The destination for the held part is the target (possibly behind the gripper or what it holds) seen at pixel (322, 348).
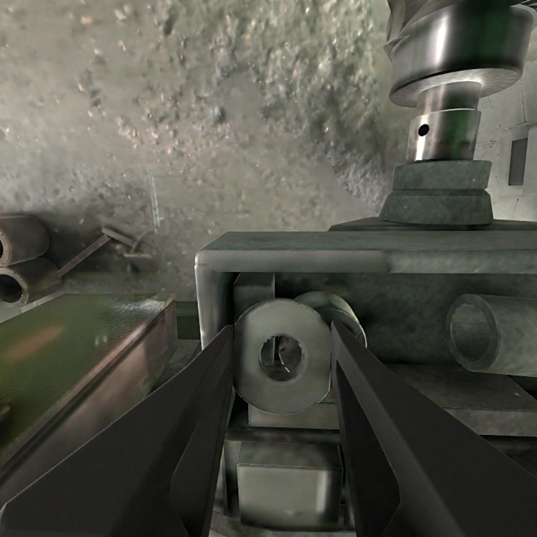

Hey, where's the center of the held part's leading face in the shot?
(281, 352)
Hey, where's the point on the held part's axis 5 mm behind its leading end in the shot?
(281, 356)
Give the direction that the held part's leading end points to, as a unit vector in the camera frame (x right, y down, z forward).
[0.06, -0.01, 1.00]
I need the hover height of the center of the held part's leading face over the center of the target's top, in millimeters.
9.2 mm
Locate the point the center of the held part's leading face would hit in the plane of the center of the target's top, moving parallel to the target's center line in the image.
(281, 340)
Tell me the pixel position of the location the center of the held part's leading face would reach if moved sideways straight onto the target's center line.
(324, 360)
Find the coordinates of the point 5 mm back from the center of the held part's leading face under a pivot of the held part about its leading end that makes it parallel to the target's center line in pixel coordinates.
(281, 359)
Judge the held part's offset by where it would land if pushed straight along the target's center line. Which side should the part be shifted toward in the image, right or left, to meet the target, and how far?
Right, 18.0 mm
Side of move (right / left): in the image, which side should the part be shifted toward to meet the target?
Right
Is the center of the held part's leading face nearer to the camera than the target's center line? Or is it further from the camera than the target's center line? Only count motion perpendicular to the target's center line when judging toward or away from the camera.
nearer
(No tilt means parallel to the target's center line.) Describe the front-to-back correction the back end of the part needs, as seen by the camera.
Leaning away from the camera
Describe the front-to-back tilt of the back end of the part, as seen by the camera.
Leaning toward the camera
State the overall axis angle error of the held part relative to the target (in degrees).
16°
